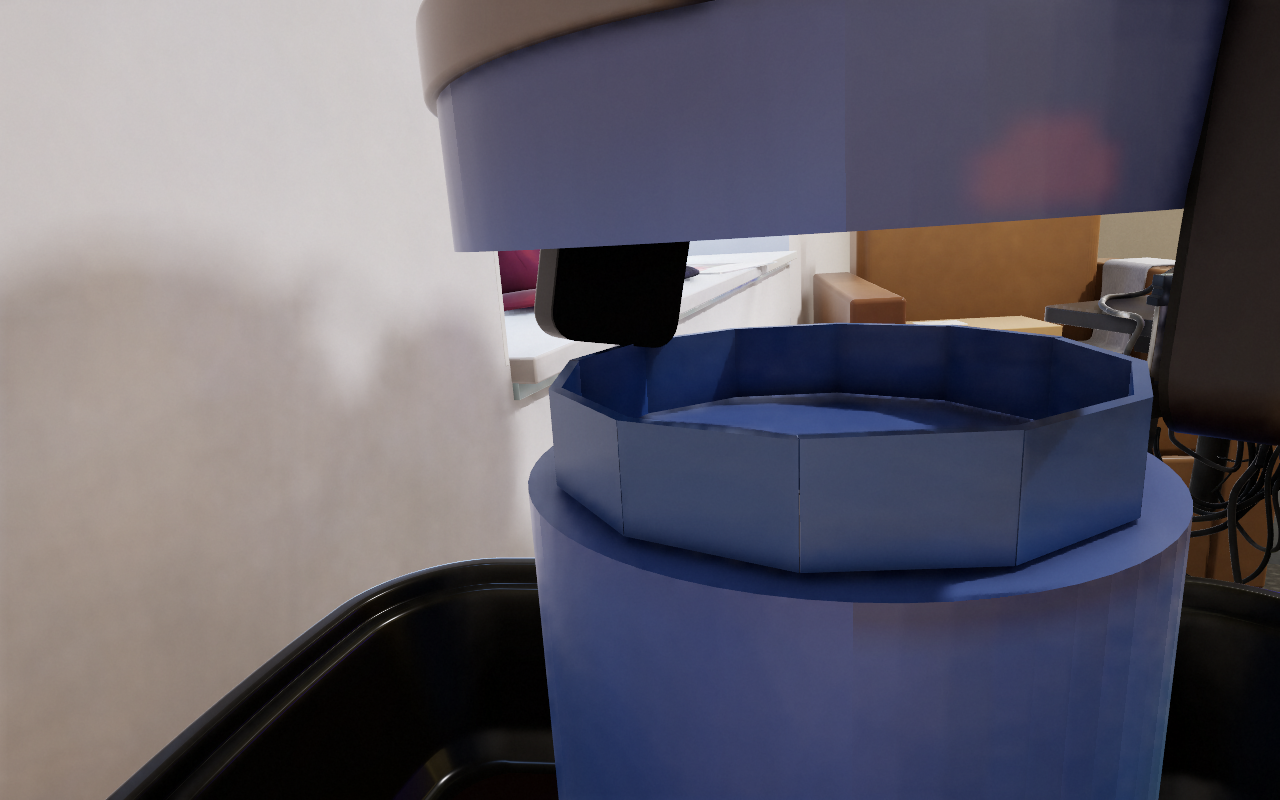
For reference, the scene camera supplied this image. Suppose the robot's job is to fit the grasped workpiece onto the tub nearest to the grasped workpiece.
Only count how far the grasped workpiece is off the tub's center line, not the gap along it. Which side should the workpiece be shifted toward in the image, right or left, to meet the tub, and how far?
Right, 0.9 mm
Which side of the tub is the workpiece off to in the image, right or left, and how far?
Left, 0.9 mm
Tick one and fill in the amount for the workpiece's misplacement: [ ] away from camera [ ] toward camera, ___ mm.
Toward camera, 9.0 mm
